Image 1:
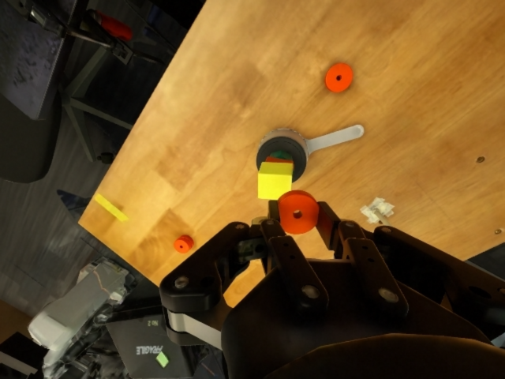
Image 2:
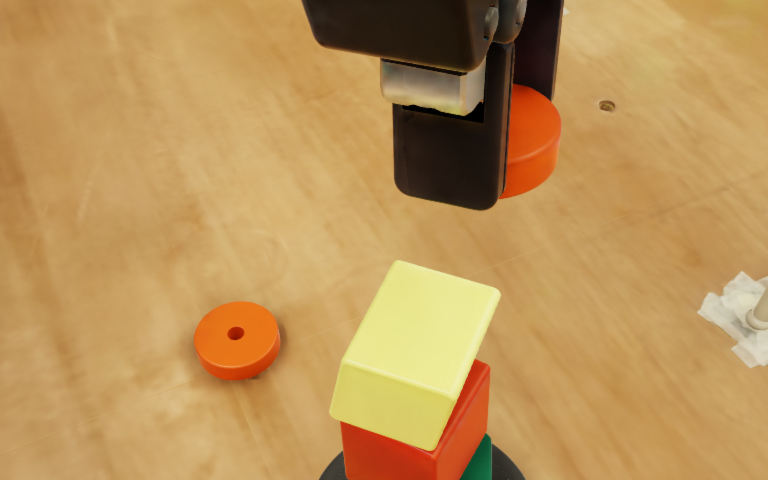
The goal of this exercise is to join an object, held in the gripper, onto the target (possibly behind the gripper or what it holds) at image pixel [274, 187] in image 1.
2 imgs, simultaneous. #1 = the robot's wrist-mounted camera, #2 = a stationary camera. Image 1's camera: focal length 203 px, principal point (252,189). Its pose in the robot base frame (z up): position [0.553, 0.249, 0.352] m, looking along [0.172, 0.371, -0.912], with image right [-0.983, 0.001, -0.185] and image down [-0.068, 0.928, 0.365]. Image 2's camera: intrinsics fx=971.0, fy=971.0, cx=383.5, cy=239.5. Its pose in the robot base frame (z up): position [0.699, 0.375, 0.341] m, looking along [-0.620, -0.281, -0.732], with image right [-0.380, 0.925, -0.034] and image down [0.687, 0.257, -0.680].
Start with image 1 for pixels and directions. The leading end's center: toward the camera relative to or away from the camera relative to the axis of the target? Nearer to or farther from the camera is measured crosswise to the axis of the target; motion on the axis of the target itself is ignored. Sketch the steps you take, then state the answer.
Image 1: leading end at (295,209), target at (274,187)
Image 2: leading end at (474,155), target at (422,322)
Let g be the gap along the axis, d the offset away from image 1's camera, and s the offset to the right in image 1
s ≈ 21.4 mm
In image 1 it looks 13.9 mm out along the axis: 0.37 g + 0.92 d - 0.13 s = 13.9
In image 2 it looks 36.9 mm out along the axis: 0.62 g - 0.31 d + 0.72 s = 36.9
Solving: g = 36.4 mm, d = 3.5 mm
Answer: away
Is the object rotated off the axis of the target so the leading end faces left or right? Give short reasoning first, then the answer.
Leading end at (295,209)
10 mm back along its center line: (297,215)
If it were straight, that would be at (295,215)
The difference has a component of 1.8 px right
At about 1.29 px/mm, that's 1.8 / 1.29 = 1.4 mm
Its tail end leans asin(1.4 / 10) = 8° that way, so its leading end points left
Answer: left
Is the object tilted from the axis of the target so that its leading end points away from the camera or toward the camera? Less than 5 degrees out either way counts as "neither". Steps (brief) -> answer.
Leading end at (295,209)
10 mm back along its center line: (297,215)
If it were straight, that would be at (295,215)
The difference has a component of 0.4 px toward the camera
At about 1.11 px/mm, that's 0.4 / 1.11 = 0.4 mm
Its tail end leans asin(0.4 / 10) = 2° that way, so its leading end points away from the camera
Answer: neither
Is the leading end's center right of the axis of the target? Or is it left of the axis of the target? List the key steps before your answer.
Leading end at (295,209), target at (274,187)
Gap along the axis ≈ 36.7 mm
Pushed straight on, it lands at (295,193)
Its miss has a component of 21.4 px right
Scale that way ≈ 1.0 px/mm
Offset = 21.4 / 1.0 = 21.4 mm
Answer: right
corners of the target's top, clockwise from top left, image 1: (257,173), (292,175), (290,201), (257,198)
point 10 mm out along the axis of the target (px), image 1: (273,191)
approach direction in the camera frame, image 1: [0.18, -0.37, 0.91]
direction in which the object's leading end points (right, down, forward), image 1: [0.04, -0.35, 0.94]
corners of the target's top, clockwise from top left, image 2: (394,256), (500,286), (454,396), (339,359)
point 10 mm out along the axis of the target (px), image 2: (422,295)
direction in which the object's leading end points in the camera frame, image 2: [0.00, 0.78, 0.63]
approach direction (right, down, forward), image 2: [0.03, 0.68, 0.73]
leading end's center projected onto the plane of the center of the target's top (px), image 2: (469,264)
